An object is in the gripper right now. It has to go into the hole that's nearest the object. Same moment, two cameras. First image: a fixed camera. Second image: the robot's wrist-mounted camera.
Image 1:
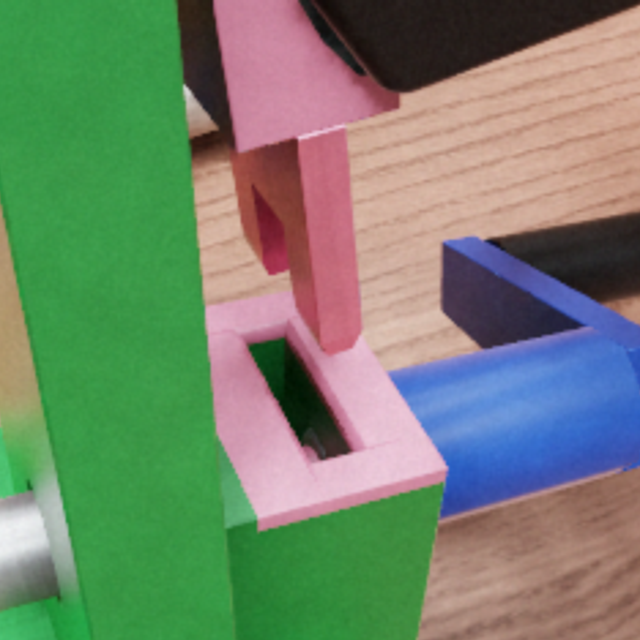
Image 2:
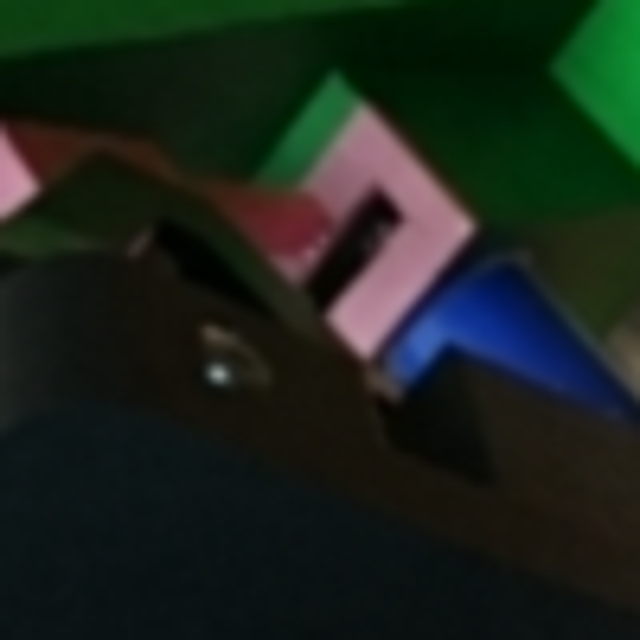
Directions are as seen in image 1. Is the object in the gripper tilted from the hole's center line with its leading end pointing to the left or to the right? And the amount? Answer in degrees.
8° right
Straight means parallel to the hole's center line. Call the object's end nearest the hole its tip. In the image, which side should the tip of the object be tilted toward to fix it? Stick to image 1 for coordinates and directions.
Left
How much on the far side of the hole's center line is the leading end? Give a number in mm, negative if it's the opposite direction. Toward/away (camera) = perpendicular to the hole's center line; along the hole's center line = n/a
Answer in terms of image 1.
0.5
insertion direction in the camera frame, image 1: [-0.11, 0.68, 0.72]
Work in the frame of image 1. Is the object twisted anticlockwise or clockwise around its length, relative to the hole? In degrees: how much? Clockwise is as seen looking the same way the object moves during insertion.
2° anticlockwise
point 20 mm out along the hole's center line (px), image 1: (303, 223)
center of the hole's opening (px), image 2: (337, 265)
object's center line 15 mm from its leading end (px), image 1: (285, 164)
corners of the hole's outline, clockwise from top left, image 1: (238, 331), (286, 322), (361, 446), (308, 459)
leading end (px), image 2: (282, 272)
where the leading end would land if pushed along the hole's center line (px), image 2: (341, 265)
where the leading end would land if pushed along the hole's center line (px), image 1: (300, 383)
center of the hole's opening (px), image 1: (297, 386)
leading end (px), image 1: (303, 300)
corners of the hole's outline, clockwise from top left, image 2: (374, 182), (404, 217), (301, 344), (273, 310)
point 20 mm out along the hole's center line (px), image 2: (225, 277)
